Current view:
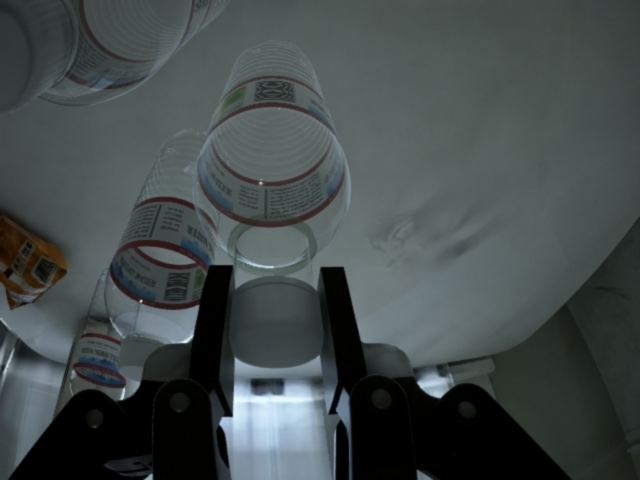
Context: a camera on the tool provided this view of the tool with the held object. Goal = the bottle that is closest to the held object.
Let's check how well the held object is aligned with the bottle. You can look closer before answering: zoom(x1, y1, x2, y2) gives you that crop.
zoom(130, 160, 370, 400)
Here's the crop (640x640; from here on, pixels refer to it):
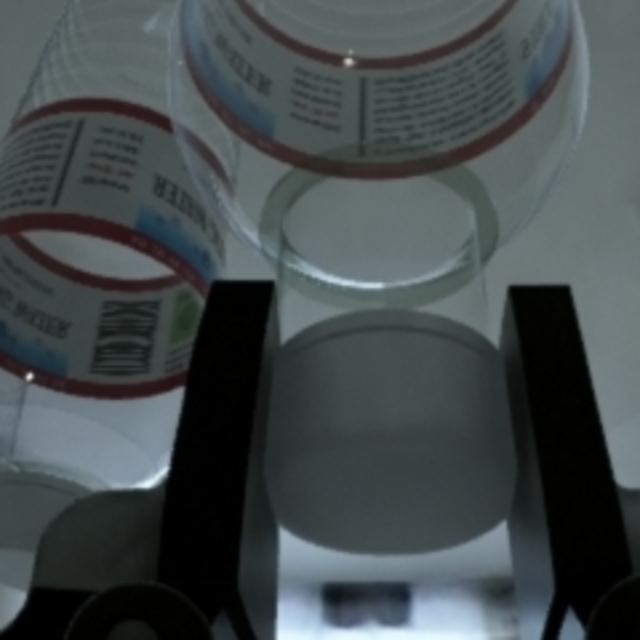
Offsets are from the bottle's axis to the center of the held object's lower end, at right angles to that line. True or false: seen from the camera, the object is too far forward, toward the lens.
False
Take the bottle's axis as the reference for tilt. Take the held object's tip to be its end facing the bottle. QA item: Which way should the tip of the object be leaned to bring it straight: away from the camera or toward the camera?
The tip should be leaned 4.8° toward the camera.
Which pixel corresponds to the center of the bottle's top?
(379, 240)
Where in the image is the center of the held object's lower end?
(388, 392)
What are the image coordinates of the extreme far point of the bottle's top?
(382, 314)
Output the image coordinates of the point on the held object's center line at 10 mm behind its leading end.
(390, 466)
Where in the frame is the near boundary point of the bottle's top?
(376, 148)
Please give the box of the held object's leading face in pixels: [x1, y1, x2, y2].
[263, 309, 511, 460]
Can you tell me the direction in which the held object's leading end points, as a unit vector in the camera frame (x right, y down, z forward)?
[-0.11, -0.65, 0.75]
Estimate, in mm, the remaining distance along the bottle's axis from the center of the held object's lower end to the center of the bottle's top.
19.0 mm
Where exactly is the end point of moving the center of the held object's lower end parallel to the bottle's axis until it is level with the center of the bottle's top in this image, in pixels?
(382, 267)
